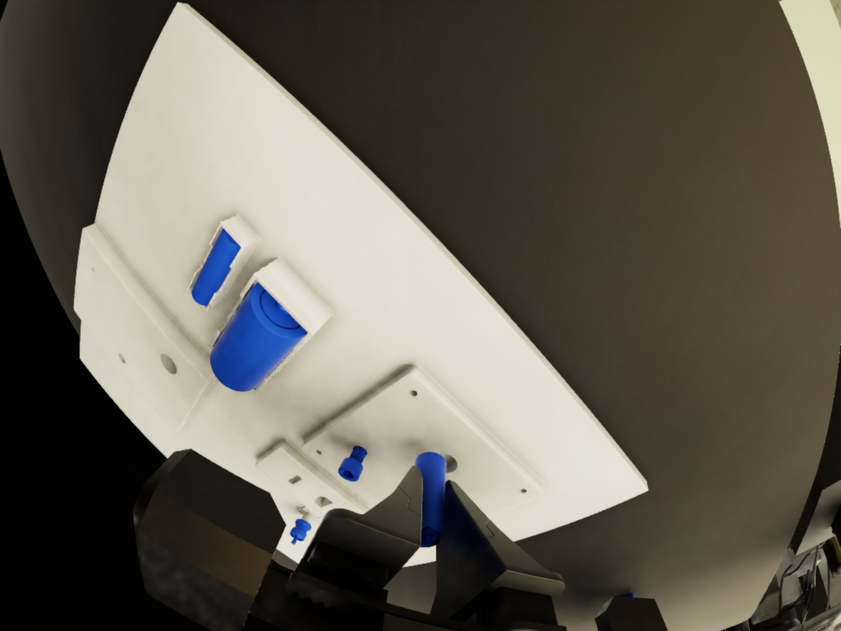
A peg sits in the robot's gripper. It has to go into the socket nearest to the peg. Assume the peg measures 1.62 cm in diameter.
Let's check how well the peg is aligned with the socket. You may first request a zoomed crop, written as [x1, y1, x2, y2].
[320, 330, 540, 550]
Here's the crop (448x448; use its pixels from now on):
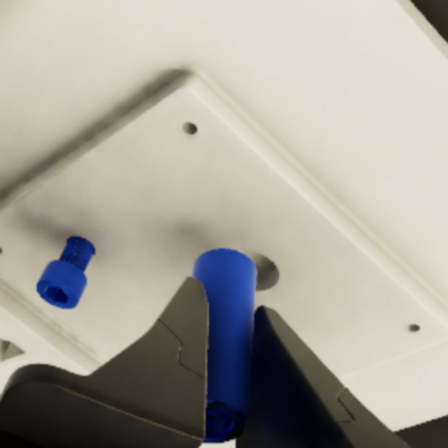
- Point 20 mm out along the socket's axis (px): (231, 328)
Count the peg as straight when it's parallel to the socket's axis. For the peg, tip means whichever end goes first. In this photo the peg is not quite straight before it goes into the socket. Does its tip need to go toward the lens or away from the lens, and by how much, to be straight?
Toward the lens, 8°
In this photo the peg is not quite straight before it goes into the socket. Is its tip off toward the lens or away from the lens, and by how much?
Away from the lens, 8°
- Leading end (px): (224, 270)
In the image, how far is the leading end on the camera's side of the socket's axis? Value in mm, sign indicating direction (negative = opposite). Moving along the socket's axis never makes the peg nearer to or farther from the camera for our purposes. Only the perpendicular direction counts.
+12
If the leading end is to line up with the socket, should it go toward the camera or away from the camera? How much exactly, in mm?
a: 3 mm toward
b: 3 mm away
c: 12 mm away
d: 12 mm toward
c
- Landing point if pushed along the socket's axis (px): (234, 238)
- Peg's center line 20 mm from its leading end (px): (218, 327)
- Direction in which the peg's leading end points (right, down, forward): [0.09, -0.36, 0.93]
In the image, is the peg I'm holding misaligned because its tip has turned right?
No
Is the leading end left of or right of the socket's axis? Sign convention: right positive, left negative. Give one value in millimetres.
-6
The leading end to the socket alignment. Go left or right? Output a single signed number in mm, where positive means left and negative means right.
-6
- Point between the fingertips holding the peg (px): (228, 304)
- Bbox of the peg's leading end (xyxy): [193, 247, 256, 292]
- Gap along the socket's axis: 12 mm
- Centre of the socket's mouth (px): (247, 271)
